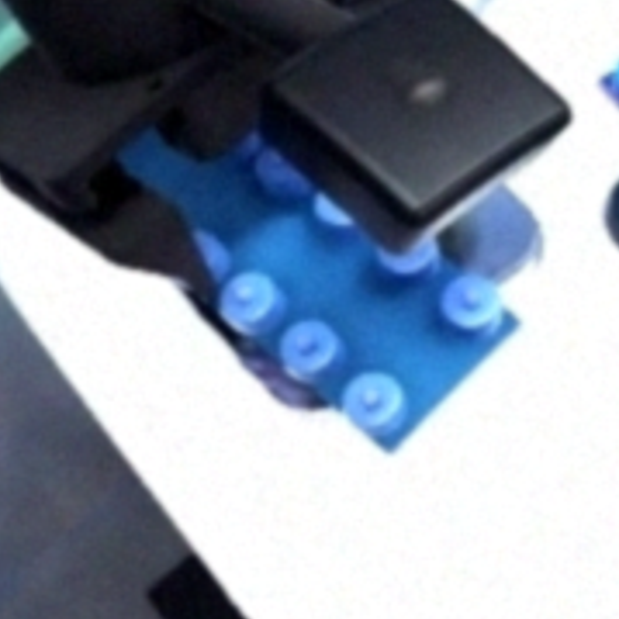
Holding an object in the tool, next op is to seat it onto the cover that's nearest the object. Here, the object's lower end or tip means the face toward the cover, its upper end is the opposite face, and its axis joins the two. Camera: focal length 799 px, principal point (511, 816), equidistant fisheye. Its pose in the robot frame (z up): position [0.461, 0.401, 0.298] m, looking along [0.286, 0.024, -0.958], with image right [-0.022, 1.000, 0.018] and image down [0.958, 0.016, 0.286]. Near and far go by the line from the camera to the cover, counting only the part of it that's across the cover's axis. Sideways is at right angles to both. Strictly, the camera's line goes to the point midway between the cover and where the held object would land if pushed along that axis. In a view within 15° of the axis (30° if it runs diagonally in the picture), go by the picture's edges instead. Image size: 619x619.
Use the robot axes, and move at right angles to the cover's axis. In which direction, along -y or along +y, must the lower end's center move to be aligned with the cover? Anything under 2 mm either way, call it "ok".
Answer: +y
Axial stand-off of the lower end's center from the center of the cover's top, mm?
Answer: Unclear from this far: roughly 0 to 30 mm. A closer look would help.
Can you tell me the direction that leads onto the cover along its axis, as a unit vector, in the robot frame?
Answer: [0.00, 0.00, -1.00]
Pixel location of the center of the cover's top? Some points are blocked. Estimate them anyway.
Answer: (335, 225)
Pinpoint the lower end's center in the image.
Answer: (279, 246)
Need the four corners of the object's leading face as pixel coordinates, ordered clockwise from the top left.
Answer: (189, 84), (522, 327), (391, 457), (74, 202)
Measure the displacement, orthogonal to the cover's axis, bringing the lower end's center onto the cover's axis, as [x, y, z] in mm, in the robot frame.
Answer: [-14.5, 15.7, 0.0]
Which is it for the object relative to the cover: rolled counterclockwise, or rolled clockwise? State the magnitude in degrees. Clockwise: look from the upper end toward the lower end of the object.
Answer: 8° counterclockwise
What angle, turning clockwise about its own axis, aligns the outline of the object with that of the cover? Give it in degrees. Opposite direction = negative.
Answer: 8
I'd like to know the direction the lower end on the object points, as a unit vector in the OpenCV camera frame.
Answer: [-0.03, -0.32, 0.95]
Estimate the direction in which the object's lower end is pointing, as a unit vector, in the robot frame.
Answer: [-0.03, -0.01, -1.00]
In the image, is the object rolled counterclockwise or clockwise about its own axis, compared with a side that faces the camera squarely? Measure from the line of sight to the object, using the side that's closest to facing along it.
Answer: counterclockwise
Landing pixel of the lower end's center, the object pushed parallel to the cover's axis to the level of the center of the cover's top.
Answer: (290, 263)
